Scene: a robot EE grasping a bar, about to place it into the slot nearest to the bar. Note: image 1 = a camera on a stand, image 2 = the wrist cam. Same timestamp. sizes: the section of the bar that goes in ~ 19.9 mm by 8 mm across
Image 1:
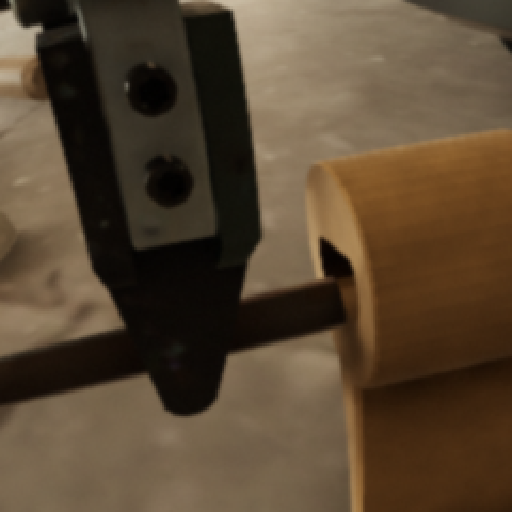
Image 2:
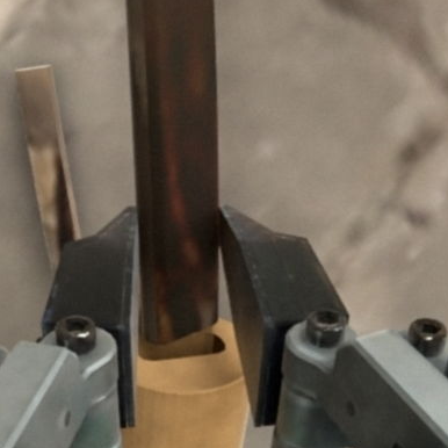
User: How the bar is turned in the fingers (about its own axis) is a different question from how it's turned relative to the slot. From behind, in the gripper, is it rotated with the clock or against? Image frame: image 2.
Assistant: against

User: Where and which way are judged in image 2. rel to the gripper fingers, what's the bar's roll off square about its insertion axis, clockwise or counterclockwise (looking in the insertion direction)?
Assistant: counterclockwise

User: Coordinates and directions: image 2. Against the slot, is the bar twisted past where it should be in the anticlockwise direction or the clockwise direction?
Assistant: anticlockwise

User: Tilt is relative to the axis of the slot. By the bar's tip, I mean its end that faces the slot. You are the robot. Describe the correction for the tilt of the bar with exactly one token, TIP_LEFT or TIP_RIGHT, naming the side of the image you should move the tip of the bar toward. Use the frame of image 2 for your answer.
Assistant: TIP_LEFT

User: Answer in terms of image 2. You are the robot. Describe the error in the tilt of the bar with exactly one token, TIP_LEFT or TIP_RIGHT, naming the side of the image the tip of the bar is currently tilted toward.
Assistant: TIP_RIGHT

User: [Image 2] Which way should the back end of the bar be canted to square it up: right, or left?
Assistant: It should be canted right.

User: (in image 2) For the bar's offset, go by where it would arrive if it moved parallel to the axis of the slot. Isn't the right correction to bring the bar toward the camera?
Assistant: Yes

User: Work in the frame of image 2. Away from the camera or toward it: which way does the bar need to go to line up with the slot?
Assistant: toward

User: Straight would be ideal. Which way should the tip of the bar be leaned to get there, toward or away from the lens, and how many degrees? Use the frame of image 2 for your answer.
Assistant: Toward the lens, 2°

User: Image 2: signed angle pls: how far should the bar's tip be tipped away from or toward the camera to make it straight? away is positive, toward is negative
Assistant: -2°

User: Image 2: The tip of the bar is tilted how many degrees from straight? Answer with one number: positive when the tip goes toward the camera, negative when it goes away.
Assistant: -2°
